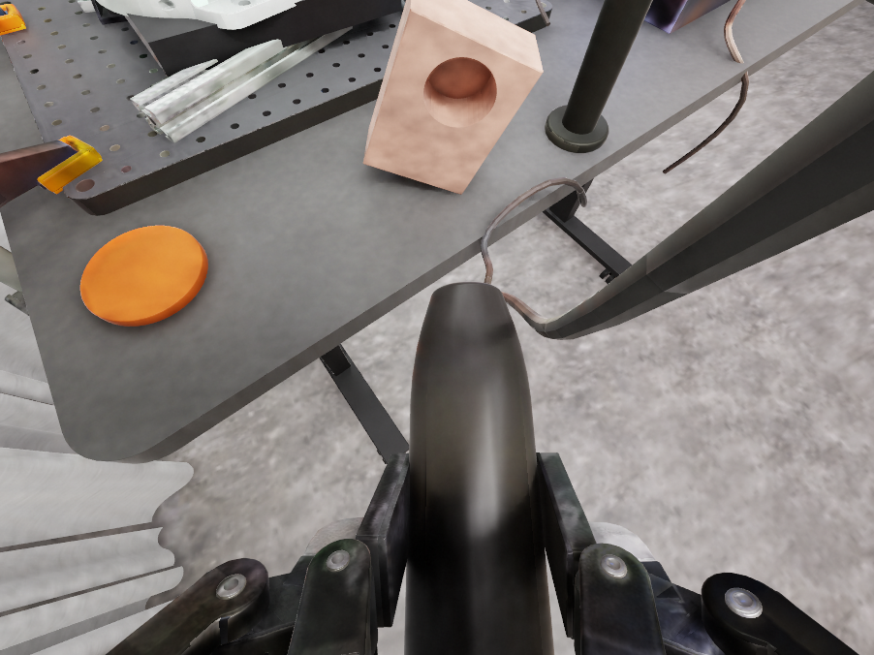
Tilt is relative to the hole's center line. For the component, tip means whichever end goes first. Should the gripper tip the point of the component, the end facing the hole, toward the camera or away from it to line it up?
Away from it
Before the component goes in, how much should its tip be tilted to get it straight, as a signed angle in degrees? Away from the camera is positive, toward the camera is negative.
+9.5°
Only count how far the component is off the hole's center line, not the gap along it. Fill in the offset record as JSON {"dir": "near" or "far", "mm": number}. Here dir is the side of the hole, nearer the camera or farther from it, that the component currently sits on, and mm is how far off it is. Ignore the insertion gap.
{"dir": "near", "mm": 7.8}
